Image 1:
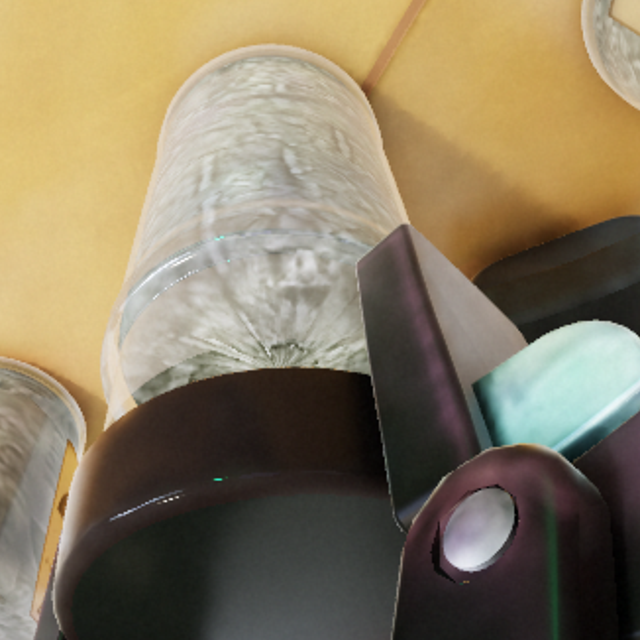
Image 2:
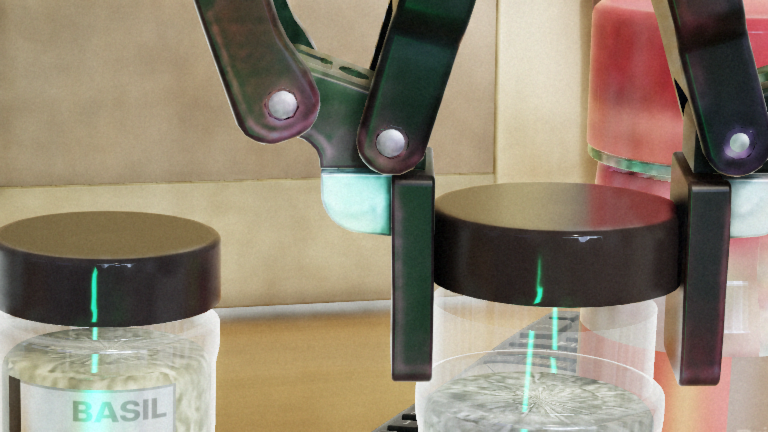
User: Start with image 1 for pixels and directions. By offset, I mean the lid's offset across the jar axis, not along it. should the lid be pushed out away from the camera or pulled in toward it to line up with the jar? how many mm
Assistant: pulled in toward the camera, 2.1 mm
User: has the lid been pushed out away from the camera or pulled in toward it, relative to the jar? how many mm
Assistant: pushed out away from the camera, 2.1 mm
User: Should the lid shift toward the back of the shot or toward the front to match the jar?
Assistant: Toward the front
